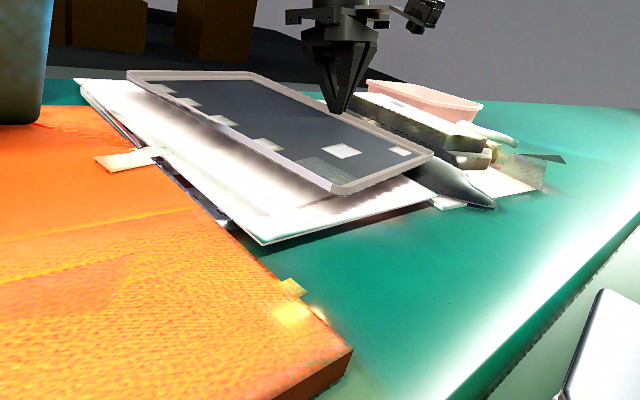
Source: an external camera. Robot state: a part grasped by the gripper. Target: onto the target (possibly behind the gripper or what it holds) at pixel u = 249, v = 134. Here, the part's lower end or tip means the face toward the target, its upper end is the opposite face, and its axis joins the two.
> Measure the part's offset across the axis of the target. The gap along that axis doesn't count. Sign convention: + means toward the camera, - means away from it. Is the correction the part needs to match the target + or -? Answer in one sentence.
The correction is +.

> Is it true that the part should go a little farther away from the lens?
No

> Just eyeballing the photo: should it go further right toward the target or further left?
It should go further left.
